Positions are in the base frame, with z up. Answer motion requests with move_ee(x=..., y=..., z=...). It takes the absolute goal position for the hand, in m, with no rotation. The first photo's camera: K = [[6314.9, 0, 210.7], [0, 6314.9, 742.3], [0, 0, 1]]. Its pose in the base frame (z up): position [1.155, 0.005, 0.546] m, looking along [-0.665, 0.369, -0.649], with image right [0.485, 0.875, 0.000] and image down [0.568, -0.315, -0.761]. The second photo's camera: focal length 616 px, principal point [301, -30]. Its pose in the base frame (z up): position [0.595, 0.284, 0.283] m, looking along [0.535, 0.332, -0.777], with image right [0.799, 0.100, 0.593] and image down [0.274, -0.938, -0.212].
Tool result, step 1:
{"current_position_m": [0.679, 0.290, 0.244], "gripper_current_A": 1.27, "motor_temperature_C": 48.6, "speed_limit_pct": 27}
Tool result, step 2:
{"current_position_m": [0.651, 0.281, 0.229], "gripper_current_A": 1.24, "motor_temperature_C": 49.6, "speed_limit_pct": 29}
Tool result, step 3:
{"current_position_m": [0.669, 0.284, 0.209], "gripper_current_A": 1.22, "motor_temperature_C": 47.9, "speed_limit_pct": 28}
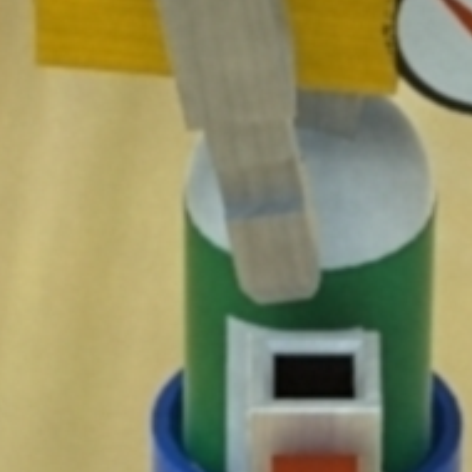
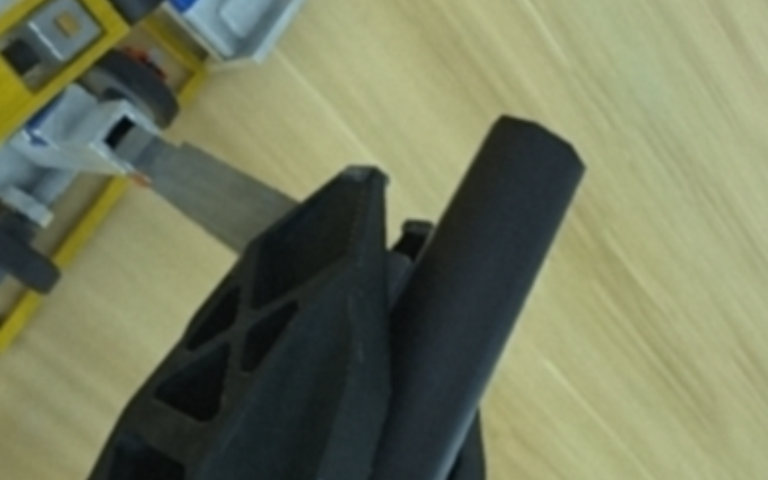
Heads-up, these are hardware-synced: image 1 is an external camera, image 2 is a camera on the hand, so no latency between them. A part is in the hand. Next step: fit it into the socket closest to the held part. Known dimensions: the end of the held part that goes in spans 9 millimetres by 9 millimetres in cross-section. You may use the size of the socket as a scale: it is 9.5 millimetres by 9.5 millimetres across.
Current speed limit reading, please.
28%

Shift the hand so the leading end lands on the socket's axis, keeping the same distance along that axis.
move_ee(x=0.672, y=0.286, z=0.209)

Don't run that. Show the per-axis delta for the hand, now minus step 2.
[0.018, 0.003, -0.020]
